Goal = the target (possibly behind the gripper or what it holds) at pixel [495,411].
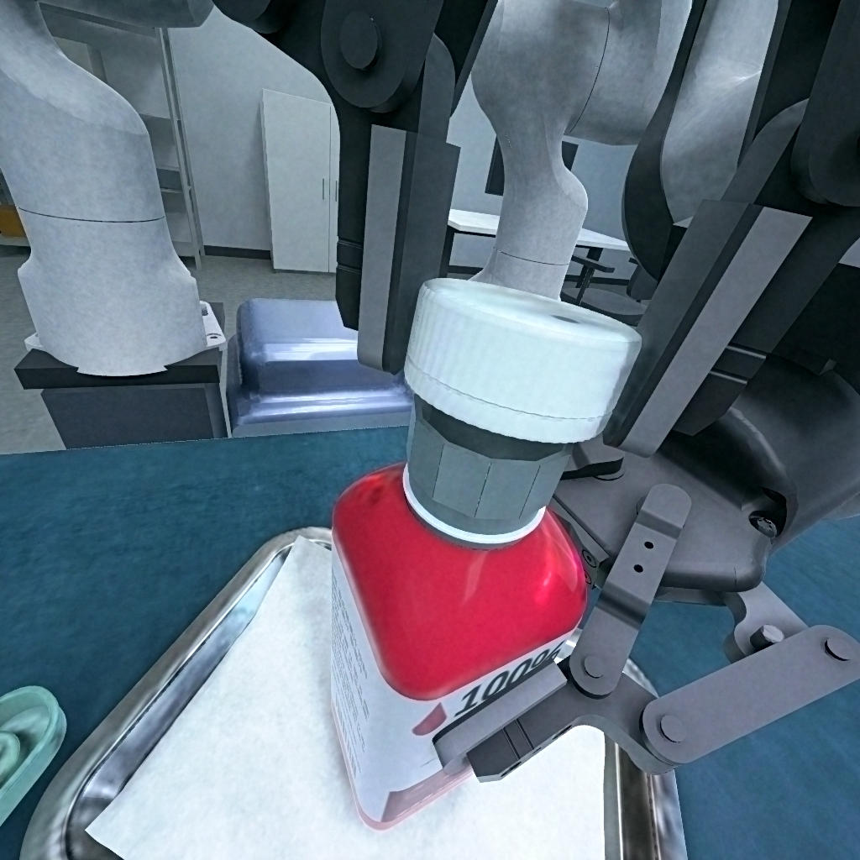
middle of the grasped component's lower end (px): [502, 391]
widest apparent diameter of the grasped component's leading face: 209 px
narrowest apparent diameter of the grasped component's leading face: 70 px
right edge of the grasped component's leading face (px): [603, 421]
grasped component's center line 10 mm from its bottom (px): [517, 344]
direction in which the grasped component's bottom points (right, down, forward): [-0.20, 0.87, 0.45]
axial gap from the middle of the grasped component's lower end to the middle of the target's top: 5 mm
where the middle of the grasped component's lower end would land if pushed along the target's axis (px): [495, 412]
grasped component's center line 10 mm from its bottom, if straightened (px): [516, 345]

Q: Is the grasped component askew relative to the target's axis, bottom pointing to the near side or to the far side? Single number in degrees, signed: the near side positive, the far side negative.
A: 7.5

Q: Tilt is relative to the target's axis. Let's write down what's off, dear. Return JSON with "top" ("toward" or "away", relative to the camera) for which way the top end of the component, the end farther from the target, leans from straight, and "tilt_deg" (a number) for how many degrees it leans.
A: {"top": "away", "tilt_deg": 7.5}

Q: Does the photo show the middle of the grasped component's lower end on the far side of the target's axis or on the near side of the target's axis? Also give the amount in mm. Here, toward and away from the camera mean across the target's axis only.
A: 0 mm
